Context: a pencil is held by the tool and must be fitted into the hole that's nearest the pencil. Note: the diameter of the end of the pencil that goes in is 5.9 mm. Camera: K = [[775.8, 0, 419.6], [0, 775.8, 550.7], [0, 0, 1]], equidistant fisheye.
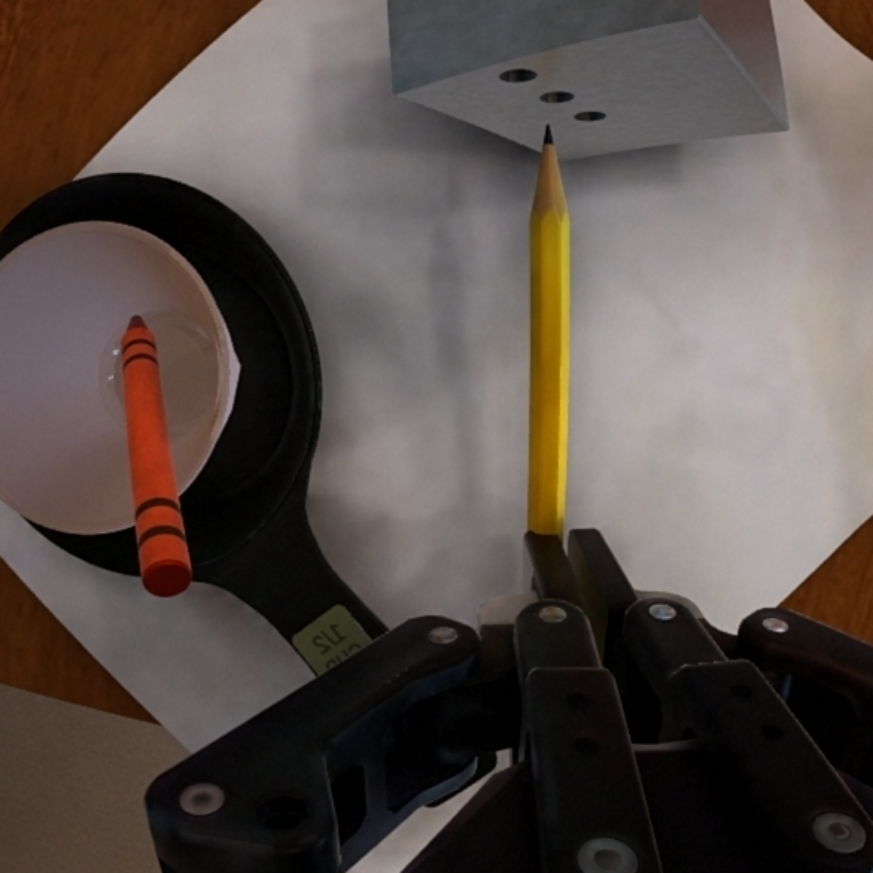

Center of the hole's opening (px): (556, 97)
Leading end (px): (547, 123)
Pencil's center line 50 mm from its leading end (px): (548, 371)
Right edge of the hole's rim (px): (574, 96)
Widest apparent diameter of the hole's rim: 35 px
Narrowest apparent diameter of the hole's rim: 12 px
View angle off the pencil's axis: 79.1°
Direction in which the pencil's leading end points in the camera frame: [-0.02, -0.94, -0.35]
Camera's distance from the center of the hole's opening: 15.8 cm
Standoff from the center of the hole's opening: 4.6 mm
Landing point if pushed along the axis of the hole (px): (545, 102)
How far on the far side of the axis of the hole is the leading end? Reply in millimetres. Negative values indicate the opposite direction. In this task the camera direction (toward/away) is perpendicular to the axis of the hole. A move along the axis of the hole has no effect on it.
2.8
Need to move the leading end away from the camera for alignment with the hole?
No
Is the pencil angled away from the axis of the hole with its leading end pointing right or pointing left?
Right
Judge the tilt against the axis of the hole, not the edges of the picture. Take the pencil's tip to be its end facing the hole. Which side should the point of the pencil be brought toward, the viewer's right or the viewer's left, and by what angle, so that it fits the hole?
The viewer's left, 3.6°
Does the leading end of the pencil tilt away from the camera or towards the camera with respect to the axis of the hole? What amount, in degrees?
Towards, 7.2°
